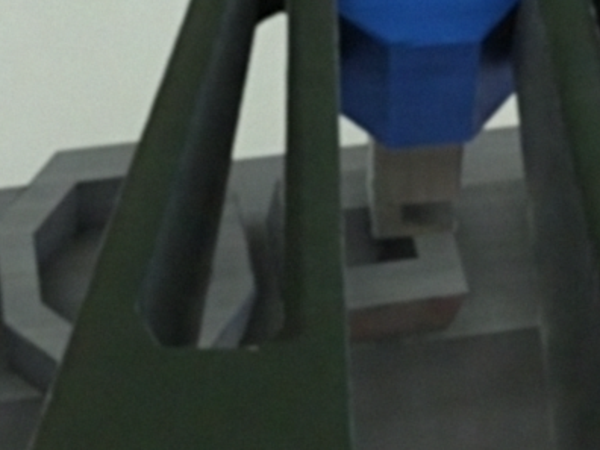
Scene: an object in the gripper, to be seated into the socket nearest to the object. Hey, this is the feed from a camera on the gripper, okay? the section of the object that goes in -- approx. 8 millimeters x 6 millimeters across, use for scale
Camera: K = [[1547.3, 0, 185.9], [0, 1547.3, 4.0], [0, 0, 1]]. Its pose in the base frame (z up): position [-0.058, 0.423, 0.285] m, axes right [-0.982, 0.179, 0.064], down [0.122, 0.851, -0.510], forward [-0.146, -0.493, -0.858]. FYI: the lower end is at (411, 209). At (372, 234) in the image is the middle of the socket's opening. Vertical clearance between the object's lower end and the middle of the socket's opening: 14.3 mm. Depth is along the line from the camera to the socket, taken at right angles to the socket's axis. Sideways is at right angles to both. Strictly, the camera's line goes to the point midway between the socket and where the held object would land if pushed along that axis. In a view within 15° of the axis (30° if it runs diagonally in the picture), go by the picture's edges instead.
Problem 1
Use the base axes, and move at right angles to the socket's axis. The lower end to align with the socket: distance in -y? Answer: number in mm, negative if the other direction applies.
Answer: +3

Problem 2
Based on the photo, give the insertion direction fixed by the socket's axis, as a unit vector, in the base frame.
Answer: [0.00, 0.00, -1.00]

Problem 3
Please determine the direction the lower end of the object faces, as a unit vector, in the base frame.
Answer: [-0.15, 0.10, -0.98]

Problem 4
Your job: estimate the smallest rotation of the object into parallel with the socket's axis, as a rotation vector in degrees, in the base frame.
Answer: [-6, -9, 0]

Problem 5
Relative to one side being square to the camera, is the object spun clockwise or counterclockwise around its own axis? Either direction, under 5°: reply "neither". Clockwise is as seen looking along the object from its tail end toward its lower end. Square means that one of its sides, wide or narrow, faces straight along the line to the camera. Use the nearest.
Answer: counterclockwise

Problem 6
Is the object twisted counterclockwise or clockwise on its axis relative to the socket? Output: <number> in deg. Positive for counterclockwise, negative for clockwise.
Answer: -7

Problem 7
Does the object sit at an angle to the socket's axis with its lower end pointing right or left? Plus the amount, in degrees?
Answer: 10° right

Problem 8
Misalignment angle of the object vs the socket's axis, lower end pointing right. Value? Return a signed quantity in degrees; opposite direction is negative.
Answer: +10

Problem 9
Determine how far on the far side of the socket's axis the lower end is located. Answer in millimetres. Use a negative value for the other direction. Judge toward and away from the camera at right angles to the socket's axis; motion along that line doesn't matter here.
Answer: -2
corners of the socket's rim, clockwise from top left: (325, 210), (404, 200), (419, 258), (339, 269)
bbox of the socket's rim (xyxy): [325, 200, 419, 269]
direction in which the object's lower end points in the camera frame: [0.10, 0.57, 0.82]
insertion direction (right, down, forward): [-0.06, 0.51, 0.86]
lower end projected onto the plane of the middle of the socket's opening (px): (385, 262)
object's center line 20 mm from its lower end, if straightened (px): (454, 118)
